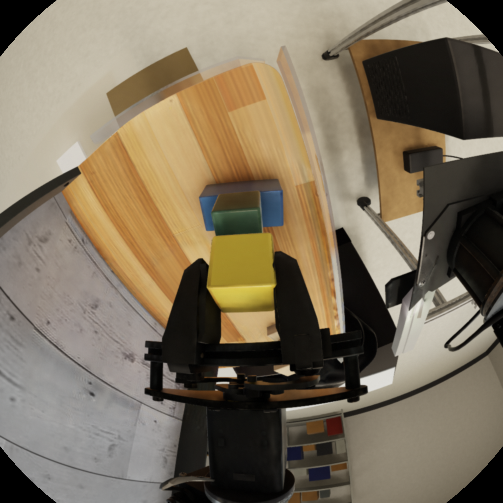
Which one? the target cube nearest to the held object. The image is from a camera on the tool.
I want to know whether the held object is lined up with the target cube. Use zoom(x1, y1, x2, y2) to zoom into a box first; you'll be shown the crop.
zoom(160, 190, 330, 360)
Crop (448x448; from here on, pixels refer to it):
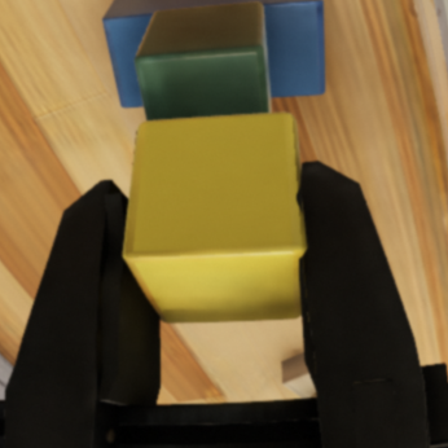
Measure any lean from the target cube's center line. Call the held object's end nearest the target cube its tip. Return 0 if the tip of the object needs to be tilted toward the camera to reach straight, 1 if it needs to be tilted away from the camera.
1
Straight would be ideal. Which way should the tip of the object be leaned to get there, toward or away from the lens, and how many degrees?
Away from the lens, 17.8°
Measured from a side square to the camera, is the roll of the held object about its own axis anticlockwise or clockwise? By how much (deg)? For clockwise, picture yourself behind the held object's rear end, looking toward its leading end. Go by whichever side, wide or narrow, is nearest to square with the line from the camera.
Anticlockwise, 6.6°
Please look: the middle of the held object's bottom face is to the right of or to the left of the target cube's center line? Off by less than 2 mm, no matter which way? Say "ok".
Right
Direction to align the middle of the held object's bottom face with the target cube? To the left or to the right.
Left
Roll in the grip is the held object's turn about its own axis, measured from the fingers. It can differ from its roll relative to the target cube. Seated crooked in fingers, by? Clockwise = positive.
+5.9°
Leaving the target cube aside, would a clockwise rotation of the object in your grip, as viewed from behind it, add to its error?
Yes
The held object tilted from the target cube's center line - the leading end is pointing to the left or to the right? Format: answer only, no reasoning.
Left
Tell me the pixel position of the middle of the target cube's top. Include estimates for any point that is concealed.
(205, 111)
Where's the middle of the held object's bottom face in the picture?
(223, 161)
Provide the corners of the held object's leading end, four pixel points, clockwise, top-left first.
(135, 118), (296, 108), (297, 197), (165, 204)
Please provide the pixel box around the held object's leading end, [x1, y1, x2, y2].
[135, 108, 297, 204]
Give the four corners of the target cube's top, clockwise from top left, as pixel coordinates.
(131, 58), (263, 46), (272, 161), (155, 169)
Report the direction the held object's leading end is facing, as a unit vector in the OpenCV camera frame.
[-0.01, -0.81, 0.59]
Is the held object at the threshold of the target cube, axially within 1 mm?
No
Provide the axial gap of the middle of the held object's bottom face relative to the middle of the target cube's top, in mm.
18.8 mm
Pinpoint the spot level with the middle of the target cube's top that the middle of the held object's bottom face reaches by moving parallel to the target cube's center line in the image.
(227, 114)
